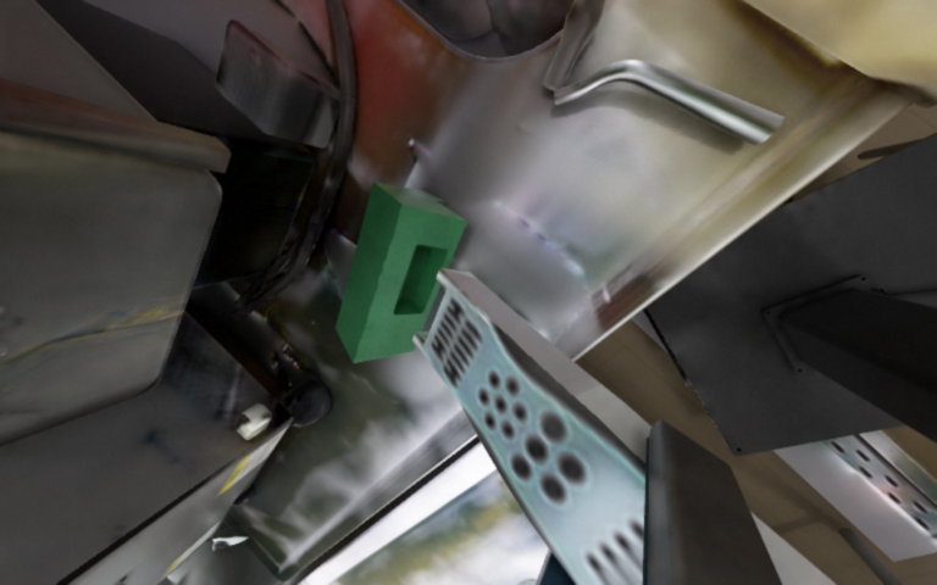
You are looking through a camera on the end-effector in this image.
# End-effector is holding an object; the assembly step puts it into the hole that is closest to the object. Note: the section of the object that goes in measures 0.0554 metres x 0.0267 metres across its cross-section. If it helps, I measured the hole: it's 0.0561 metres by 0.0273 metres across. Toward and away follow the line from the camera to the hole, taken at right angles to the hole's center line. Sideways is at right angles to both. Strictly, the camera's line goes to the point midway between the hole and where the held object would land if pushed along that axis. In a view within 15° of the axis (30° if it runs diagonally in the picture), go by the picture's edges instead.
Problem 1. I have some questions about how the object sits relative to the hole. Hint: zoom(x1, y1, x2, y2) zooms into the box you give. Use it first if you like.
zoom(140, 40, 660, 560)
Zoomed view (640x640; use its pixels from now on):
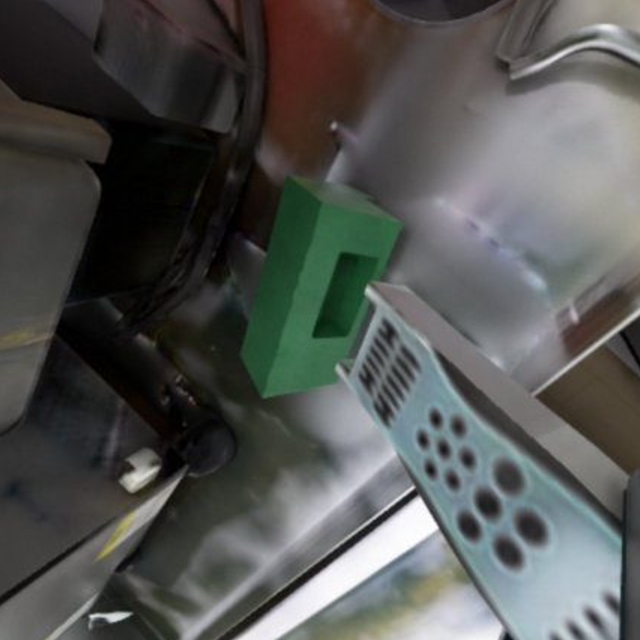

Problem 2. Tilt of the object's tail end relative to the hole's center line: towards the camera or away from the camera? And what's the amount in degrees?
towards, 3 deg

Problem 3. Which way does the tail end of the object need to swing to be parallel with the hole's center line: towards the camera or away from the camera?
away
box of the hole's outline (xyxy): [309, 251, 380, 339]
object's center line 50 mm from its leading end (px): (426, 394)
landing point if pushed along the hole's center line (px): (343, 301)
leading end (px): (368, 328)

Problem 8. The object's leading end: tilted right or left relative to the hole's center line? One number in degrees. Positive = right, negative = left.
+1

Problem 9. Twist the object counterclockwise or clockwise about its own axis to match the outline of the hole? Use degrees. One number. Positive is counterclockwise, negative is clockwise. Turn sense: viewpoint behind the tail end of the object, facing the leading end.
0
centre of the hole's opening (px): (344, 298)
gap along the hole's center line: 27 mm

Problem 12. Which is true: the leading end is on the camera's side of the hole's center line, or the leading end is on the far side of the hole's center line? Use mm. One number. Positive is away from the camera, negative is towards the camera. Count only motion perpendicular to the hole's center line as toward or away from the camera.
+1
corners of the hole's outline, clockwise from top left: (340, 251), (380, 257), (348, 336), (309, 339)

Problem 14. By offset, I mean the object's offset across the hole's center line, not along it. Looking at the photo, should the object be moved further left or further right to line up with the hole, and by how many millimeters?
Further right, 2 mm

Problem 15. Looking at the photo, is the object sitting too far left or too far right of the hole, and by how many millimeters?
Too far left, 2 mm
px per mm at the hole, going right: 1.8
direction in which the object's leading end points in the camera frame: [-0.57, -0.53, 0.63]
